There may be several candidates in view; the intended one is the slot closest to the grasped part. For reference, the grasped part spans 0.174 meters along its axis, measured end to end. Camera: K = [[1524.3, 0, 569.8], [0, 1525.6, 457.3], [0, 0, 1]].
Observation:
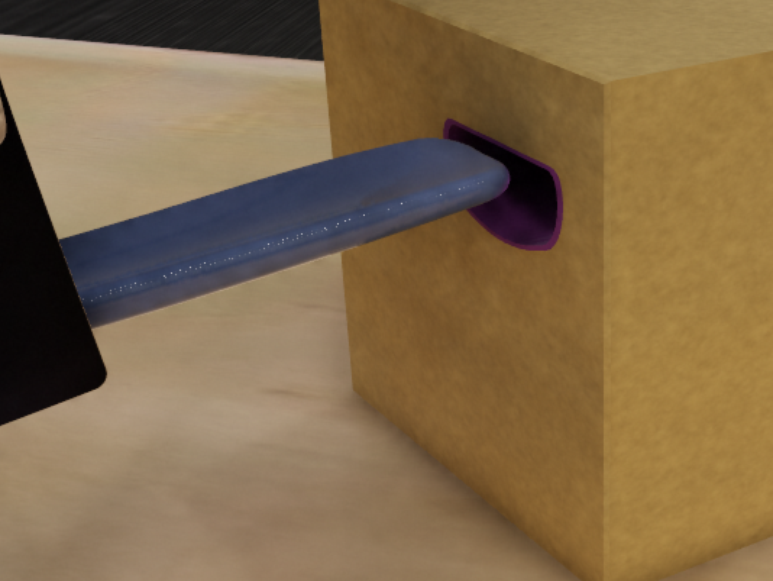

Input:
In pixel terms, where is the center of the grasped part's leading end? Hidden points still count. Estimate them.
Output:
x=491, y=163
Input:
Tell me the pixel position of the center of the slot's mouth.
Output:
x=500, y=192
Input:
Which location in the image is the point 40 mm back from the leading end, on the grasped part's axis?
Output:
x=149, y=269
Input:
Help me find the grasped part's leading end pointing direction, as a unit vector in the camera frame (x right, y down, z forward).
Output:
[0.84, -0.35, 0.42]
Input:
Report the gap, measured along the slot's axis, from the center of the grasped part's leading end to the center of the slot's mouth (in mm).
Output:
1.6 mm
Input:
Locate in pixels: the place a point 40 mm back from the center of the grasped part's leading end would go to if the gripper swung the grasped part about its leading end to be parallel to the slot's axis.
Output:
x=144, y=235
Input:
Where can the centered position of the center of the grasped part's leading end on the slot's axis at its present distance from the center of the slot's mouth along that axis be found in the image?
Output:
x=488, y=195
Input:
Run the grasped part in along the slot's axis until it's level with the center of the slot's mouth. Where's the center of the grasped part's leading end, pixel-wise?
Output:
x=503, y=160
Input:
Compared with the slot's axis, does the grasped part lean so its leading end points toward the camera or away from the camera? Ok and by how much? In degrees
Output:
Toward, 2.7°
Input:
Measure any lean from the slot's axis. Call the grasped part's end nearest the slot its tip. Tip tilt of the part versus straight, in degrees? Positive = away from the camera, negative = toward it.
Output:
-2.7°
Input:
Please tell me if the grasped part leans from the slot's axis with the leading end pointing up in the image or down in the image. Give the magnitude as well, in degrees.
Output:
Up, 4.8°
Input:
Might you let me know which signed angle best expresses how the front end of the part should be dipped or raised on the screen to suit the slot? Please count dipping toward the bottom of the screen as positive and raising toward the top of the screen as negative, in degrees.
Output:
+4.8°
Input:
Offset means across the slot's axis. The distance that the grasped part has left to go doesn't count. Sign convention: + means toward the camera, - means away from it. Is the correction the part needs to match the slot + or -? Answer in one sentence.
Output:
The correction is -.
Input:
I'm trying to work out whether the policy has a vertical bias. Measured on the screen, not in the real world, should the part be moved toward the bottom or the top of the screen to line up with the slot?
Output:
Bottom
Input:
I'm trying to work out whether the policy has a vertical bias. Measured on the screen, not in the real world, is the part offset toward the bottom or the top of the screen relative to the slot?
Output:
Top
